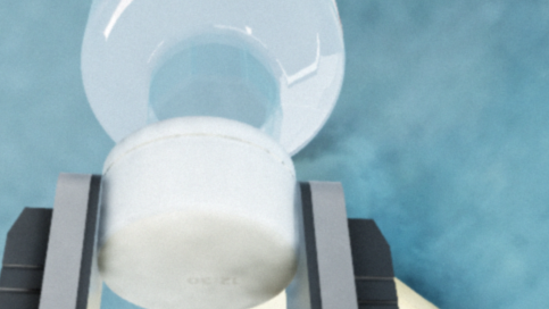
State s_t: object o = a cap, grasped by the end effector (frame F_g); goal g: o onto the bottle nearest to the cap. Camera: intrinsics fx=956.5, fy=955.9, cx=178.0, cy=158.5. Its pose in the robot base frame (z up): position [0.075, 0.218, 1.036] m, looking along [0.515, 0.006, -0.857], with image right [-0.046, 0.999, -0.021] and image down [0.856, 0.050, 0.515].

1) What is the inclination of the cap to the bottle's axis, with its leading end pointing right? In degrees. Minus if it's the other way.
0

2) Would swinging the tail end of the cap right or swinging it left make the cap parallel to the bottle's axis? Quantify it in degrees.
0°

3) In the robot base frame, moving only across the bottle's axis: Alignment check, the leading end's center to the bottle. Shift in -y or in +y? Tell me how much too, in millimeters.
+y, 2.8 mm

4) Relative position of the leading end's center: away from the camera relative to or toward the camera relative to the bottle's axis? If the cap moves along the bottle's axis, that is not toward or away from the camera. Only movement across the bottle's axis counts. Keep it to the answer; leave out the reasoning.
toward

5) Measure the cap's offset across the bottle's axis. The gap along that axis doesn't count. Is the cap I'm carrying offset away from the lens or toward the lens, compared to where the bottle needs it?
It's offset toward the lens.

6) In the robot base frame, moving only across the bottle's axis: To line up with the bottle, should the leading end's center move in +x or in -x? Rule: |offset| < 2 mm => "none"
+x

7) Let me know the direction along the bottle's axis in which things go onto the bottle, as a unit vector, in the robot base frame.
[0.00, 0.00, -1.00]

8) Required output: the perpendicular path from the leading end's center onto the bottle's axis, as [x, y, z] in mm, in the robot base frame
[3.2, 2.8, 0.0]

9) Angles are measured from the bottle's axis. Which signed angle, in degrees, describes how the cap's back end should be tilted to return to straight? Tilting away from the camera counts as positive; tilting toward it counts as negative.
-21°

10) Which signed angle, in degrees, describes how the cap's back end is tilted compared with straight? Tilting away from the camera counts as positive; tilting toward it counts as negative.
+21°

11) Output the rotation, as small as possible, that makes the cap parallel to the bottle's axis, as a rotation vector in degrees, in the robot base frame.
[1, -21, 0]

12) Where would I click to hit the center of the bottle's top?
(212, 135)

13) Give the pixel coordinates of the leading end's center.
(198, 177)

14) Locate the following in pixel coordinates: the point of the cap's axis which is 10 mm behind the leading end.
(198, 227)

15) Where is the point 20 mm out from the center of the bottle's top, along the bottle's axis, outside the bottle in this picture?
(214, 195)

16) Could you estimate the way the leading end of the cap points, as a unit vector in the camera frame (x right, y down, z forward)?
[0.02, -0.79, 0.62]

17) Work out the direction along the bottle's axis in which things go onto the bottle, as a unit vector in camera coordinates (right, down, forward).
[0.02, -0.51, 0.86]

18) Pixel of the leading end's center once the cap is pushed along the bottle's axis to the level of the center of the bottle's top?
(198, 119)
